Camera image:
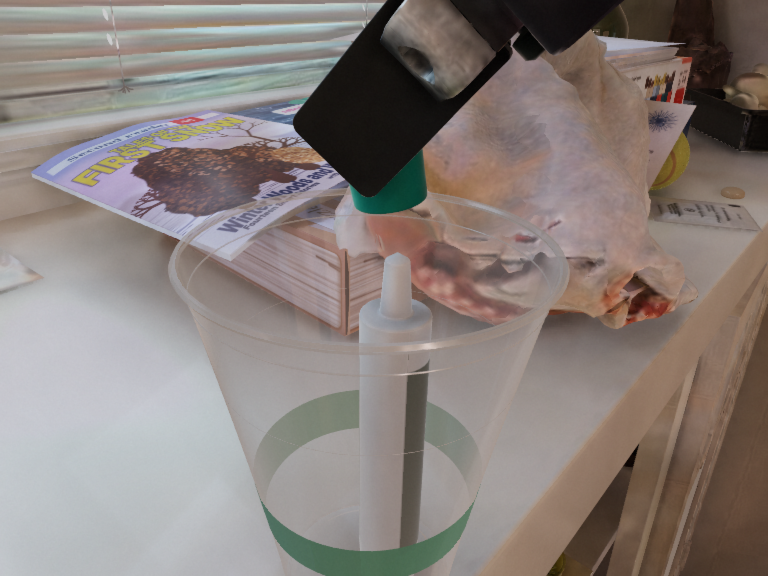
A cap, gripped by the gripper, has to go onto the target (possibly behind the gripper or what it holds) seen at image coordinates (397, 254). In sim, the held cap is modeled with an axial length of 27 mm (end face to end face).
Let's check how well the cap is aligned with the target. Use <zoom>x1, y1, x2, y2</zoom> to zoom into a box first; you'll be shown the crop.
<zoom>330, 170, 450, 290</zoom>
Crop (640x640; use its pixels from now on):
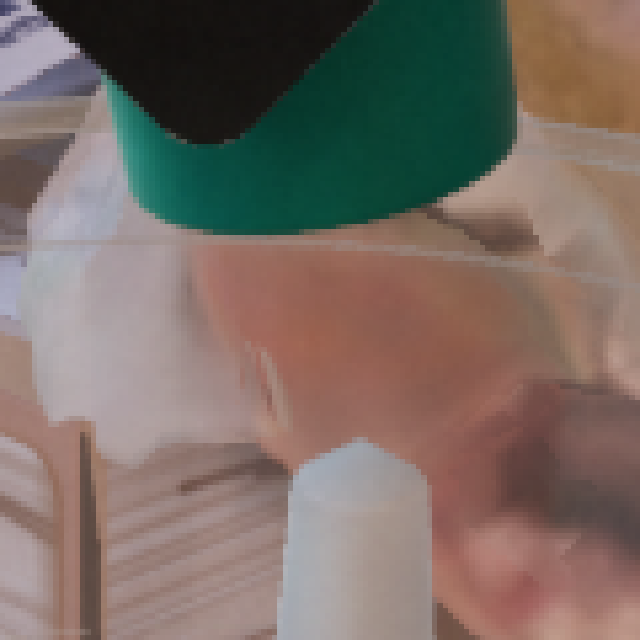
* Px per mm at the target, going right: 22.8

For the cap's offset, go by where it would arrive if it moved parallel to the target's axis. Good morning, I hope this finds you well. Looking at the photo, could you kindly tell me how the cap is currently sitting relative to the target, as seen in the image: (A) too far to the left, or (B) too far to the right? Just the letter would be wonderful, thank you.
A
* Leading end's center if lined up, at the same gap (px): (370, 166)
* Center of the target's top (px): (361, 450)
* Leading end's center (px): (325, 165)

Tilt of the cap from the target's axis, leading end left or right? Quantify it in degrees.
11° right

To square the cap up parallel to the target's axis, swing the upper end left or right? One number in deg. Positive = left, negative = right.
-11
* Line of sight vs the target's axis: 67°
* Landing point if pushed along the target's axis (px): (318, 450)
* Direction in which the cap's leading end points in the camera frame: [0.17, 0.89, 0.42]
